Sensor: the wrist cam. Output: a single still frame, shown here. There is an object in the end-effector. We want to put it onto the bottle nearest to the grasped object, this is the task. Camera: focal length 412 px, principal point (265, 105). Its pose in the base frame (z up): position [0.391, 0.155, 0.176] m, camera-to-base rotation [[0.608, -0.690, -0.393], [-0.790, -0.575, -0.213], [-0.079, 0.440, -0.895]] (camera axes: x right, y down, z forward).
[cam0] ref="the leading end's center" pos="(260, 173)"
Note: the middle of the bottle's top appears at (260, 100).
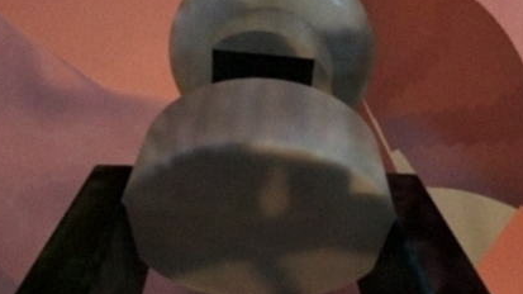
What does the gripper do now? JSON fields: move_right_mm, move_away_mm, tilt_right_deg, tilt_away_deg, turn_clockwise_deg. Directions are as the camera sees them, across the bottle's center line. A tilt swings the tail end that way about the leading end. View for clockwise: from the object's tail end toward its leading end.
{"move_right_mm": -2.5, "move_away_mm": -1.8, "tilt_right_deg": -5, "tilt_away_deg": -13, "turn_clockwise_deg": 0}
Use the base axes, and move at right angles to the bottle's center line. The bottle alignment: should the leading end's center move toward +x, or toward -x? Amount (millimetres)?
+x, 0.4 mm
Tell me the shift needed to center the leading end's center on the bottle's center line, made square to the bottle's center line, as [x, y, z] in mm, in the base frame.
[0.4, 3.1, 0.0]
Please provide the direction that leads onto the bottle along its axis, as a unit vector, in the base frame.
[0.00, 0.00, -1.00]
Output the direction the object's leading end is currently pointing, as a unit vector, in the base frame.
[0.16, 0.18, -0.97]
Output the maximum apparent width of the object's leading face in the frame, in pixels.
239 px
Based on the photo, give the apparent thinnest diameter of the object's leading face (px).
160 px
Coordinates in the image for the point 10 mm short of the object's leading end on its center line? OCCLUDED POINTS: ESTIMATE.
(257, 225)
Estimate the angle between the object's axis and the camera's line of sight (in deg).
49°
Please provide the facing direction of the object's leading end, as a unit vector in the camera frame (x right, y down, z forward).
[0.03, -0.64, 0.77]
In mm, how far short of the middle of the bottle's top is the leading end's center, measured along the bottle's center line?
23.1 mm
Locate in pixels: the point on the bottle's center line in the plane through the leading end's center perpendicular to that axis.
(247, 161)
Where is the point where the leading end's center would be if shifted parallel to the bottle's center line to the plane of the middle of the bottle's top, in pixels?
(270, 110)
